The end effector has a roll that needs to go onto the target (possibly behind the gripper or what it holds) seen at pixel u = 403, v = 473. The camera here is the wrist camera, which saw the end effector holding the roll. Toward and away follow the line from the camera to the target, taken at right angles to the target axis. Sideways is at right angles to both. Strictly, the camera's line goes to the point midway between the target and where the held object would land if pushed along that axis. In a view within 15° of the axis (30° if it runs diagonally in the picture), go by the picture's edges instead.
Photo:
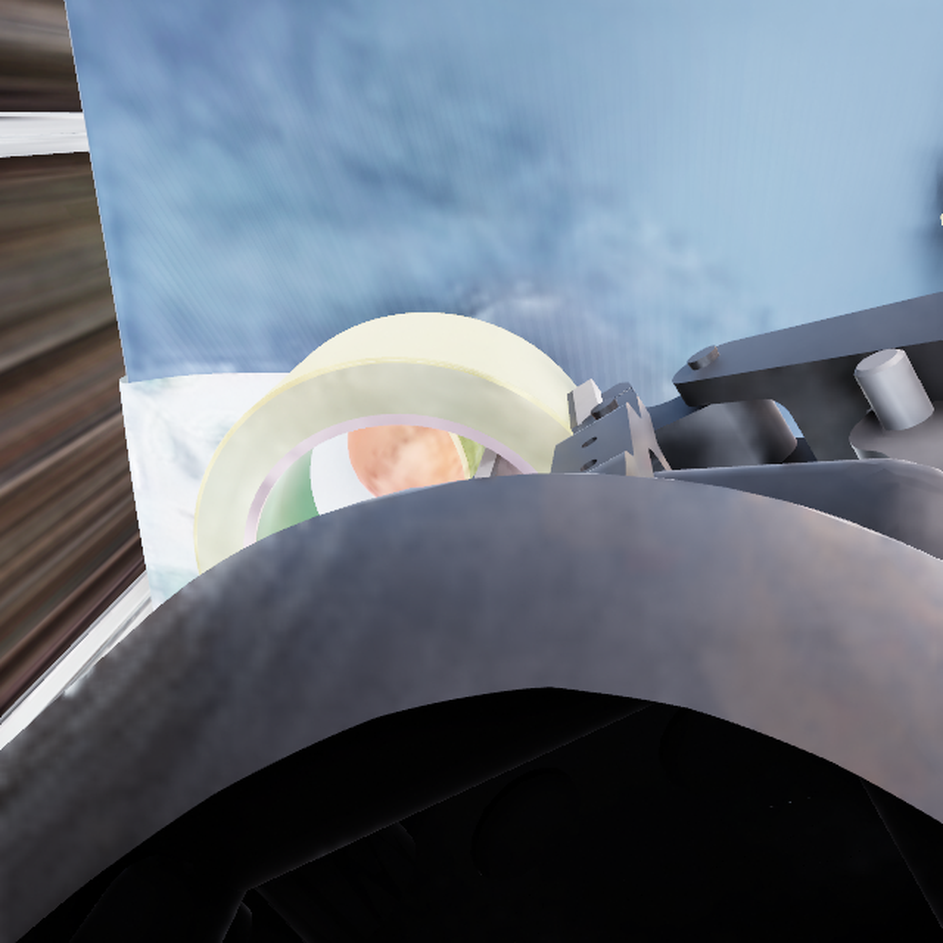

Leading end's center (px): (432, 486)
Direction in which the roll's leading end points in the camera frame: [0.06, -0.41, 0.91]
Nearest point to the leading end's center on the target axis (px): (398, 484)
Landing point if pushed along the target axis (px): (437, 475)
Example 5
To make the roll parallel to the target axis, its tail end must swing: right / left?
Left
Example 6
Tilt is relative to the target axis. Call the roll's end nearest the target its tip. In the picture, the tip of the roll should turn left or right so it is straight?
right
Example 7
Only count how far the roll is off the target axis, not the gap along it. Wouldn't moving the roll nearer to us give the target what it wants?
No
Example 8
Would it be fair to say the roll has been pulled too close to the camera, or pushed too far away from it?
pulled
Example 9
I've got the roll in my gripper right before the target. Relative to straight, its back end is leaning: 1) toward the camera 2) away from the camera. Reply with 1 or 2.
1
